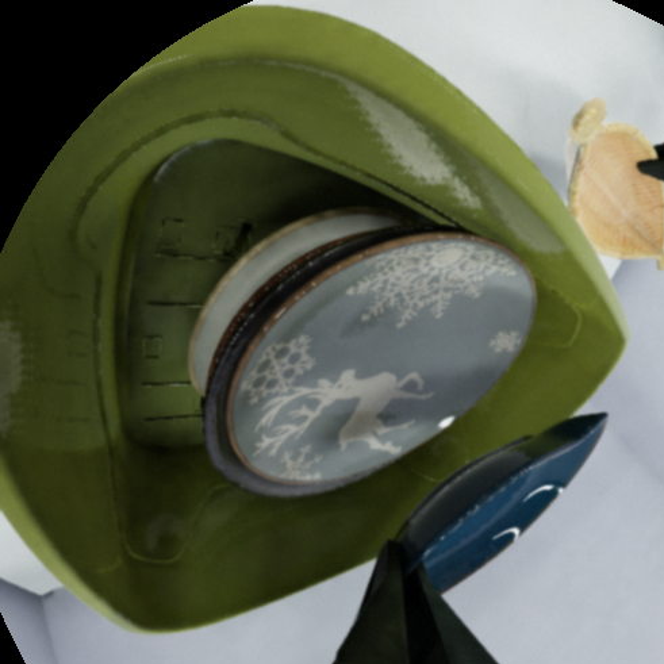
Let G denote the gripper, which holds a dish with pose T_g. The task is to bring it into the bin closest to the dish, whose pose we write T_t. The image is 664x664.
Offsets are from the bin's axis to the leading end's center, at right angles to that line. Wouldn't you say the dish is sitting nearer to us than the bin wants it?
No

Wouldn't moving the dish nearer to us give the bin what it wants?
Yes

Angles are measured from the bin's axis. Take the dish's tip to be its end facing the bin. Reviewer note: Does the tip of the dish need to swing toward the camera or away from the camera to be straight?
The tip needs to swing 8° toward the camera.

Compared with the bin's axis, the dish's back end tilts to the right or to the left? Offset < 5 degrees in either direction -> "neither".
neither

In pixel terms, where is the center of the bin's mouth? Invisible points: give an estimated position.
[441, 475]

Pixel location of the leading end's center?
[460, 505]

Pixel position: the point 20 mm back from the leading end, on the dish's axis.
[480, 528]

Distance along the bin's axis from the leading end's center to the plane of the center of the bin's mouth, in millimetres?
18 mm

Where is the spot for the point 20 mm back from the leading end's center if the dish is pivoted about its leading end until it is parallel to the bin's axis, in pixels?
[478, 530]

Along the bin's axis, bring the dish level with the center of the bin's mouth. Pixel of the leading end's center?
[443, 484]
